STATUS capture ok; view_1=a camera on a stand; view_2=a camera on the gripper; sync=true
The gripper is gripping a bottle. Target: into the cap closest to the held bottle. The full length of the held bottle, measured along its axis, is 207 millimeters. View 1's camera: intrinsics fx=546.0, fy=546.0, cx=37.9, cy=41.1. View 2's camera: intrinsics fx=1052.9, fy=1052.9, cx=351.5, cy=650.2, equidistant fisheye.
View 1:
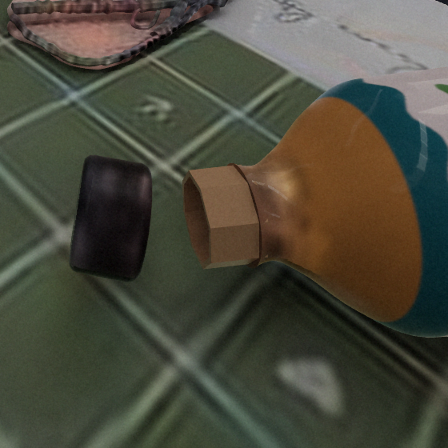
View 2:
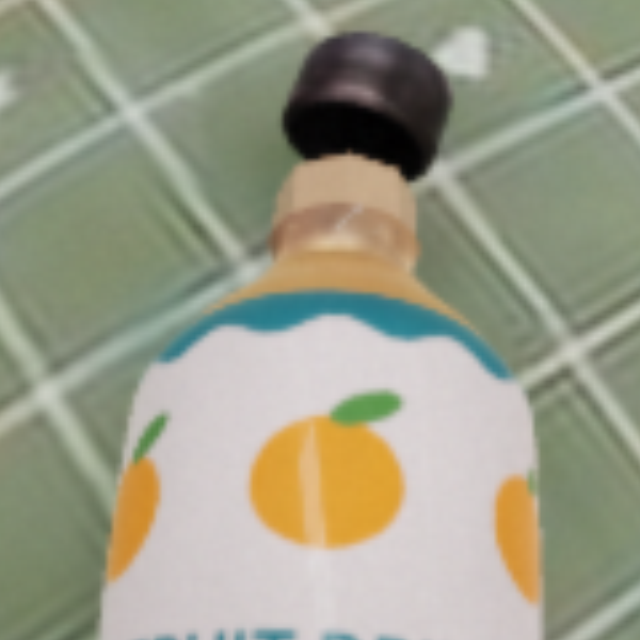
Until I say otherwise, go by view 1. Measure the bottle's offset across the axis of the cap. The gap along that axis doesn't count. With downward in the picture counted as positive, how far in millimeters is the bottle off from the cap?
-3 mm
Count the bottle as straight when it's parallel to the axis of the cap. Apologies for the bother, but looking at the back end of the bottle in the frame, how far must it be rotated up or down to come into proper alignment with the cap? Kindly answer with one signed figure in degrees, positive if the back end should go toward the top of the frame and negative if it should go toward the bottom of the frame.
-15.8°
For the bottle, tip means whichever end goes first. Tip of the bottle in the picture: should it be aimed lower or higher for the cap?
higher
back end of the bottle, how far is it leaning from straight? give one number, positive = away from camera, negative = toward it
+1.6°
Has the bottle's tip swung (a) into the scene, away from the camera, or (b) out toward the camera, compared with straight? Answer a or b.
b
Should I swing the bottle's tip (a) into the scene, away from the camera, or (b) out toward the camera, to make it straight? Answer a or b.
a
